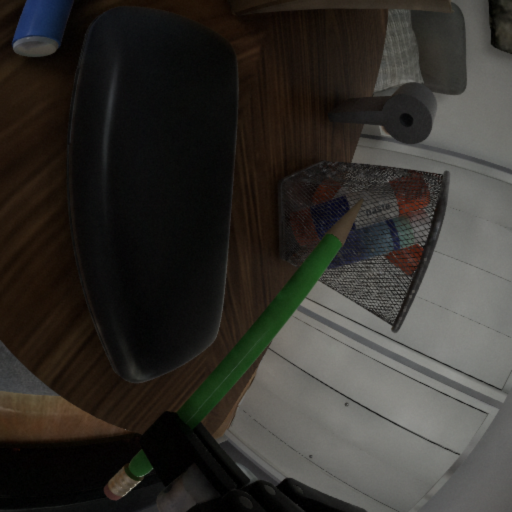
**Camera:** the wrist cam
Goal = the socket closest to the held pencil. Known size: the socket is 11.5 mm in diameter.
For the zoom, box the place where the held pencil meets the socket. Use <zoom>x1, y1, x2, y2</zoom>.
<zoom>310, 80, 480, 250</zoom>
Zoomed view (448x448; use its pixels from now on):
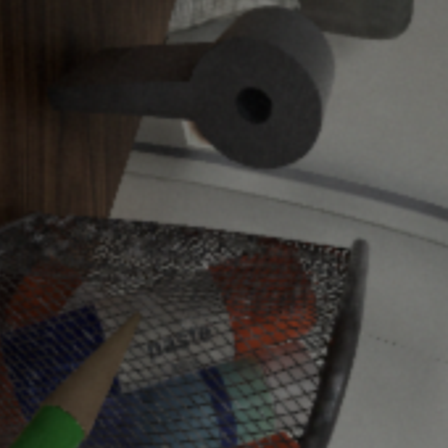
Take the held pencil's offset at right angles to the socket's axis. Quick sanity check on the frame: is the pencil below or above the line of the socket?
Above
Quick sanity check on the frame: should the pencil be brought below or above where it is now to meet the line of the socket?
Below
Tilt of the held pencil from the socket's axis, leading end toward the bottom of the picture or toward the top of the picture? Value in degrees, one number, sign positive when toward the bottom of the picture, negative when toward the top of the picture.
-12
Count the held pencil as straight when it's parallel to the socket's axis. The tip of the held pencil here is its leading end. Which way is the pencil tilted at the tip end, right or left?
Right
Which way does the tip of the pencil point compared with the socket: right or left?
Right
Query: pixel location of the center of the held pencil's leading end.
(138, 314)
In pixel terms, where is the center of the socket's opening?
(253, 105)
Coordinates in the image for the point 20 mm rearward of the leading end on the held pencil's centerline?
(79, 399)
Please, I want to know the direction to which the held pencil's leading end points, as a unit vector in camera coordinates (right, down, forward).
[0.63, -0.75, 0.20]
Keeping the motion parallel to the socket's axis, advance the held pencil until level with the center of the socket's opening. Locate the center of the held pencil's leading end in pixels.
(262, 103)
